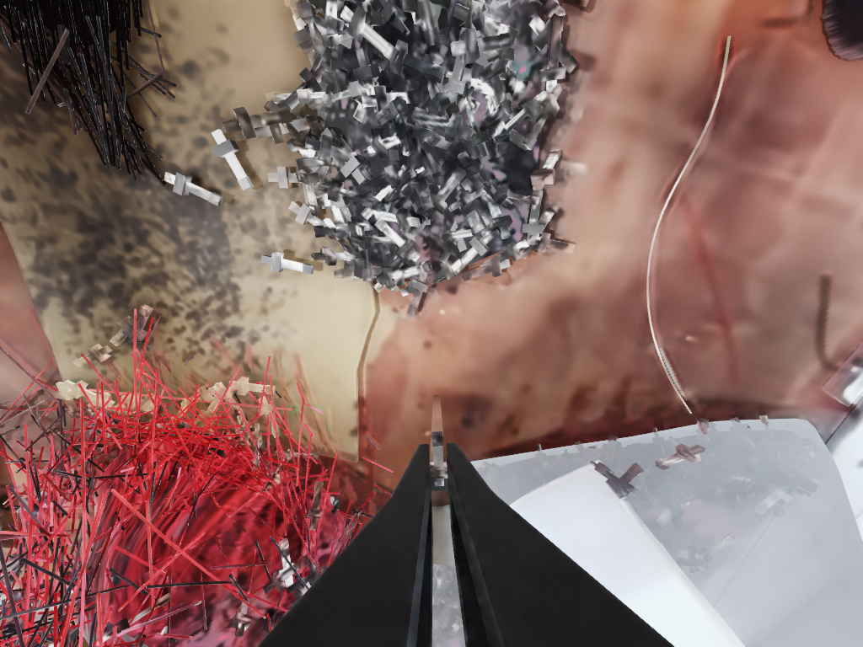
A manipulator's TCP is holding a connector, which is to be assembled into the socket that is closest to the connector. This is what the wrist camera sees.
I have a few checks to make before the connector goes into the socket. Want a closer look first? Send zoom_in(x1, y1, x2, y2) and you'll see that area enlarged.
zoom_in(380, 430, 480, 530)
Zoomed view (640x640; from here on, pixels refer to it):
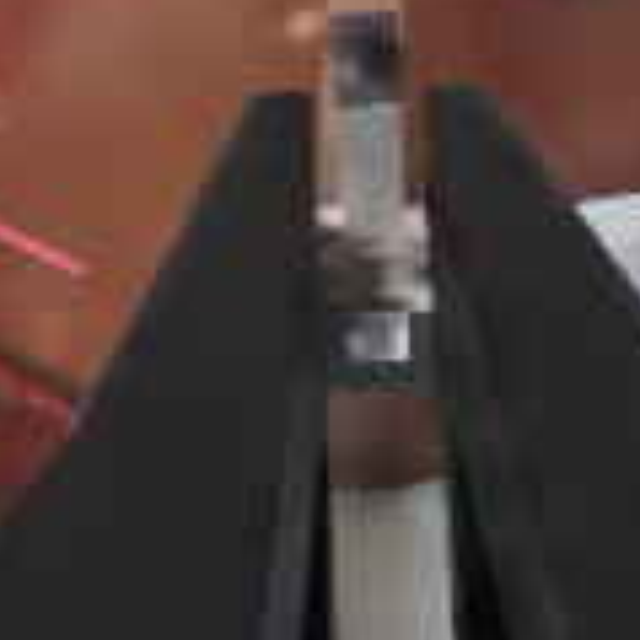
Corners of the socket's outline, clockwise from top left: (287, 309), (449, 305), (454, 387), (284, 391)
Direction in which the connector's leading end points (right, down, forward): [0.04, 0.94, 0.34]
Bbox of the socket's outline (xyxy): [284, 305, 454, 391]
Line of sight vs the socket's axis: 43°
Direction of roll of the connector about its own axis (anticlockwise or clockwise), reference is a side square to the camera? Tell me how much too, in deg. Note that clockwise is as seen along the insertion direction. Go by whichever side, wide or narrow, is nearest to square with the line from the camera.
0°
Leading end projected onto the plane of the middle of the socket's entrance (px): (379, 383)
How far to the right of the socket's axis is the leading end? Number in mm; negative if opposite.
+0.5
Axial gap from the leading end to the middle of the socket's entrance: 2.2 mm
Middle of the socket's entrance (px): (368, 347)
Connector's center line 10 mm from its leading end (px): (371, 194)
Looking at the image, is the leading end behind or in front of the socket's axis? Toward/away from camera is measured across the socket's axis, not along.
In front
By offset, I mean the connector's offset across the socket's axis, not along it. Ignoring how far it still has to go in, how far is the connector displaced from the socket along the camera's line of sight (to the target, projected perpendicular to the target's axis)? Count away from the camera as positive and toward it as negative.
-2.3 mm
